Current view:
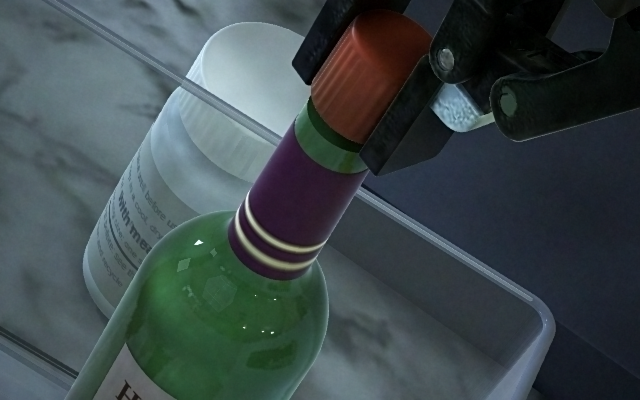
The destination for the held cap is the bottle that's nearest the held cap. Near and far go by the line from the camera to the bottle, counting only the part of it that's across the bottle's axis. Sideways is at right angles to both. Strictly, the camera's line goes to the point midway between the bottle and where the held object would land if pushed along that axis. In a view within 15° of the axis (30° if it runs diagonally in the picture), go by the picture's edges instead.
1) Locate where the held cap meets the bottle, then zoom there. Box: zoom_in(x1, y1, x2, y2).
zoom_in(250, 0, 420, 170)
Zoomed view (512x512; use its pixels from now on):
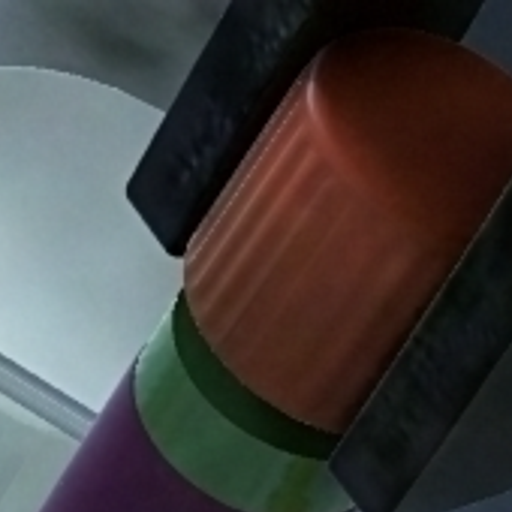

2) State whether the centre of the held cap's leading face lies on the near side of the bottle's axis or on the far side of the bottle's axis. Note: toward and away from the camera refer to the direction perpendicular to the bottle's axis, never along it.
far side

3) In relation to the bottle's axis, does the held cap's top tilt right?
yes

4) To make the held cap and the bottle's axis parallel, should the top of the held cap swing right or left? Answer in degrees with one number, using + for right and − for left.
-2

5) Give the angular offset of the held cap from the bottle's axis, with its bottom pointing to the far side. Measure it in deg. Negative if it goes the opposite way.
-3

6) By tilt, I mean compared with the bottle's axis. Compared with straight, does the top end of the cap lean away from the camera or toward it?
away
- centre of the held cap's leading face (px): [321, 322]
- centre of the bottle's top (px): [295, 357]
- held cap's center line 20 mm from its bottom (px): [439, 152]
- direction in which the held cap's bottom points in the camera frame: [-0.43, 0.62, 0.66]
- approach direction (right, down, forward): [-0.39, 0.61, 0.69]
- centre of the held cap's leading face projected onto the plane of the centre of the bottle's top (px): [307, 344]
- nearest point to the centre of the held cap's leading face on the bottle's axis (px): [309, 335]
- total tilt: 3°
